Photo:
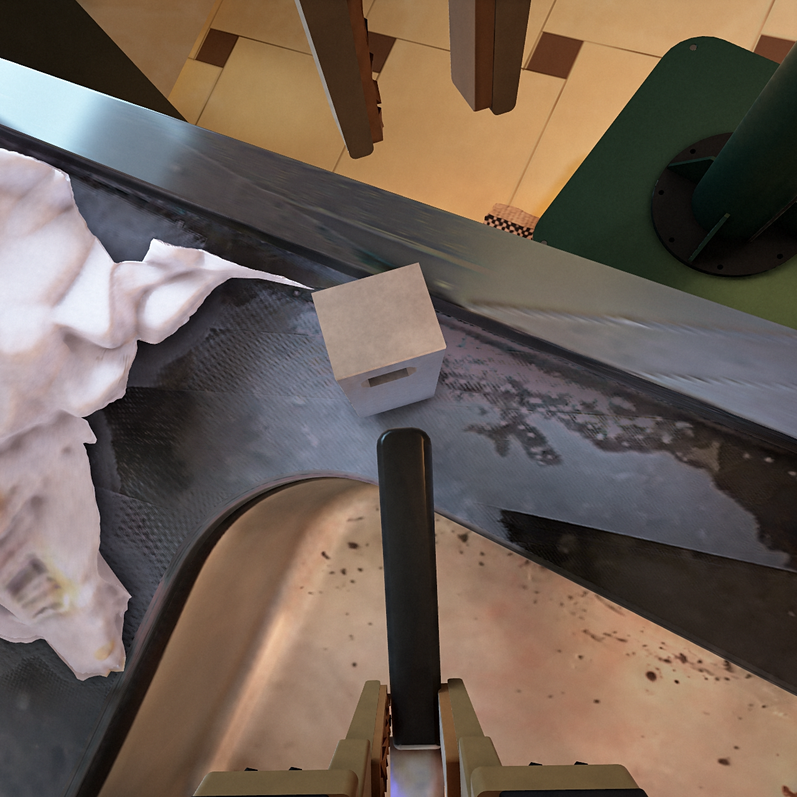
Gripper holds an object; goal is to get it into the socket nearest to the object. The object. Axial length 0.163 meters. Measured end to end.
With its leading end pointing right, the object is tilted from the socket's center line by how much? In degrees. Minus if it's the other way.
14

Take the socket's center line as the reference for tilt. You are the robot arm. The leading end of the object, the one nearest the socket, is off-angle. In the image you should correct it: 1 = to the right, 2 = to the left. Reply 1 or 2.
2

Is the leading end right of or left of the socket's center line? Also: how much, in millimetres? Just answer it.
Left, 0.5 mm

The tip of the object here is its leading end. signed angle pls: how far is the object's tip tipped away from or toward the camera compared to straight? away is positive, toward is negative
+4°

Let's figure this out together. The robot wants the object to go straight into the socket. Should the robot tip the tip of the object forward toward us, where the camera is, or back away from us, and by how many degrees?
Forward toward us, 4 degrees.
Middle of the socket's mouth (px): (388,377)
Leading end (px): (402,428)
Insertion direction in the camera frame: [-0.29, -0.94, 0.19]
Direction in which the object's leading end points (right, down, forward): [-0.04, -0.97, 0.26]
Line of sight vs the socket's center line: 76°
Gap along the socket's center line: 17.7 mm
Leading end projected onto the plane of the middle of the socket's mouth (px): (387,378)
